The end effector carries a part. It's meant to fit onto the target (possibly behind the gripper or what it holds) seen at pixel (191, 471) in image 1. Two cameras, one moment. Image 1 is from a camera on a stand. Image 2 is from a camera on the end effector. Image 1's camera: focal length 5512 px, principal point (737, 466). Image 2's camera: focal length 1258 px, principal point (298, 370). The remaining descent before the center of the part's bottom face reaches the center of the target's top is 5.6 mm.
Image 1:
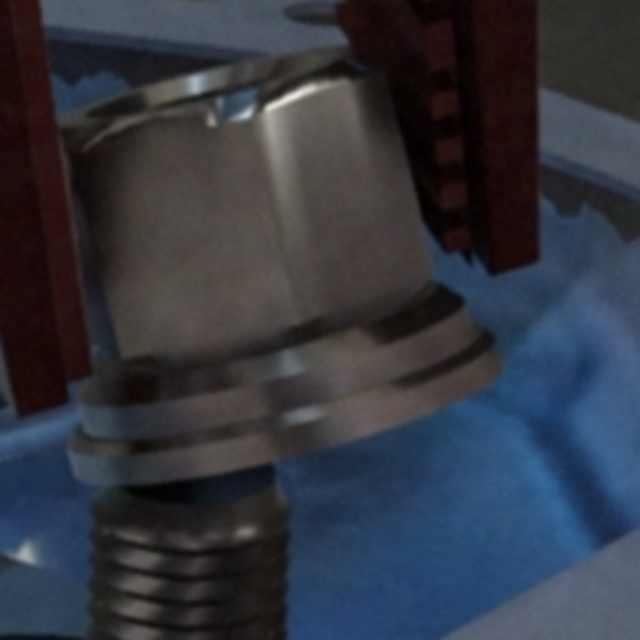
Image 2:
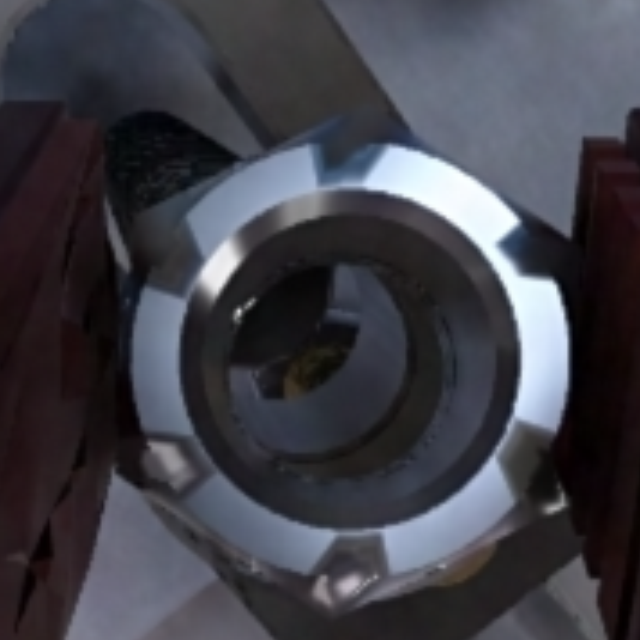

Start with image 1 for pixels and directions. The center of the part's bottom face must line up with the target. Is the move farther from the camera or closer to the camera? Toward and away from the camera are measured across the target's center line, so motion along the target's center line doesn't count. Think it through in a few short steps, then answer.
Image 1: leading end at (289, 419), target at (191, 471)
Image 2: leading end at (336, 371), target at (246, 284)
Let g be the gap along the axis, d the offset away from image 1's camera, and s the offset to the right in image 1
s ≈ 7.0 mm
In image 1 it looks 3.9 mm out along the axis: 0.92 g + 0.38 d = 3.9
In image 2 it looks 1.2 mm across the axis (right is positive): 0.84 d + 0.55 s = 1.2
Solving: g = 5.5 mm, d = -3.2 mm
Final answer: Farther

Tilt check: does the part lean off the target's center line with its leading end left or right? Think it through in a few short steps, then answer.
Leading end at (289, 419)
20 mm back along its center line: (220, 153)
If it were straight, that would be at (297, 158)
The difference has a component of 76.5 px left
At about 14.04 px/mm, that's 76.5 / 14.04 = 5.4 mm
Its back end leans asin(5.4 / 20) = 16° that way, so its leading end points right
Final answer: Right

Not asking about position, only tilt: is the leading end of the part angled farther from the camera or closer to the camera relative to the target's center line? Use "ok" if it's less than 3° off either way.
Closer
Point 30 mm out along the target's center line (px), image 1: (200, 83)
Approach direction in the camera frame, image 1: [-0.06, 0.92, 0.38]
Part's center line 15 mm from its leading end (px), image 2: (343, 364)
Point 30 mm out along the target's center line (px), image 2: (336, 398)
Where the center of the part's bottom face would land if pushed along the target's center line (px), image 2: (320, 352)
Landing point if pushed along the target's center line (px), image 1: (287, 491)

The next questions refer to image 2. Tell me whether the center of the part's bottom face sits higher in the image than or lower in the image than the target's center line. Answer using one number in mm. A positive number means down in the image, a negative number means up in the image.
+5.4

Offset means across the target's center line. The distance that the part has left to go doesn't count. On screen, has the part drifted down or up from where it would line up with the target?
Down

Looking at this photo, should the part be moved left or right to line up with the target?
It should be moved left.
